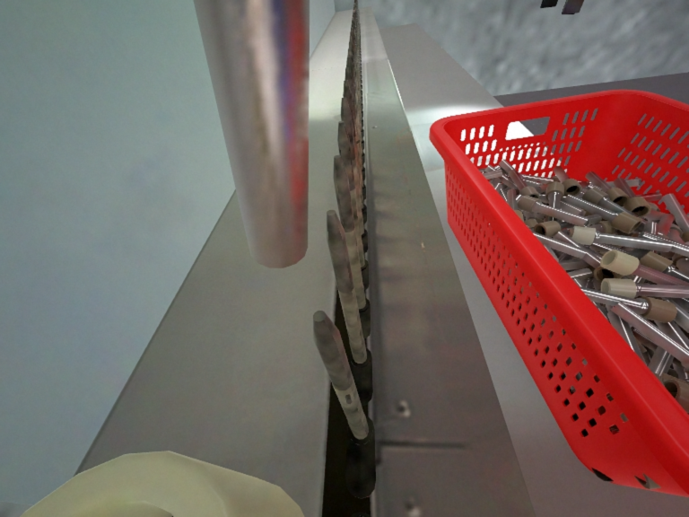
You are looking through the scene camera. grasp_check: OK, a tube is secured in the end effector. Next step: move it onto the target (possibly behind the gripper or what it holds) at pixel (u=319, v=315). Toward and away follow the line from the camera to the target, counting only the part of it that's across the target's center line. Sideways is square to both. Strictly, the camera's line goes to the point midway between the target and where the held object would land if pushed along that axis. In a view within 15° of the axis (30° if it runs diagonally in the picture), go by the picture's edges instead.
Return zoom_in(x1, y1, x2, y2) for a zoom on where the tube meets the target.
zoom_in(110, 100, 400, 390)
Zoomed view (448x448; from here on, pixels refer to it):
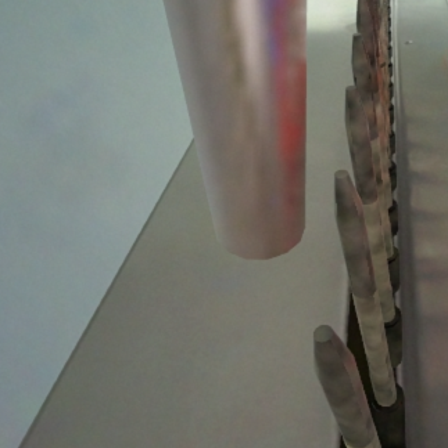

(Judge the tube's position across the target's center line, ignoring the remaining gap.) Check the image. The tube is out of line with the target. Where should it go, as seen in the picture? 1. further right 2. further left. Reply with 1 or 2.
1

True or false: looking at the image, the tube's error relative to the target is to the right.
False

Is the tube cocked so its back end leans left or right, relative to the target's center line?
Right

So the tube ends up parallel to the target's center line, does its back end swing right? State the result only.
No

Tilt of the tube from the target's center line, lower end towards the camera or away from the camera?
Away

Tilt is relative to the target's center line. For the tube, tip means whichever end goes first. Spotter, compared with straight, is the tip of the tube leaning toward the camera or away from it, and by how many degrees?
Away from the camera, 7°

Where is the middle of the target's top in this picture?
(323, 333)

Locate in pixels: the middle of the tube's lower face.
(260, 226)

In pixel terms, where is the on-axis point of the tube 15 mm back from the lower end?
(251, 134)

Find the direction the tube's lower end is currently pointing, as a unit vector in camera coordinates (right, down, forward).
[-0.11, 0.66, 0.74]

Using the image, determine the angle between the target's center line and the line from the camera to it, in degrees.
34

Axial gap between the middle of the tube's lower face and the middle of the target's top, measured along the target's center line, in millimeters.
31.3 mm

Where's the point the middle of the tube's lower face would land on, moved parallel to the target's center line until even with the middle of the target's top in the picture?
(309, 342)
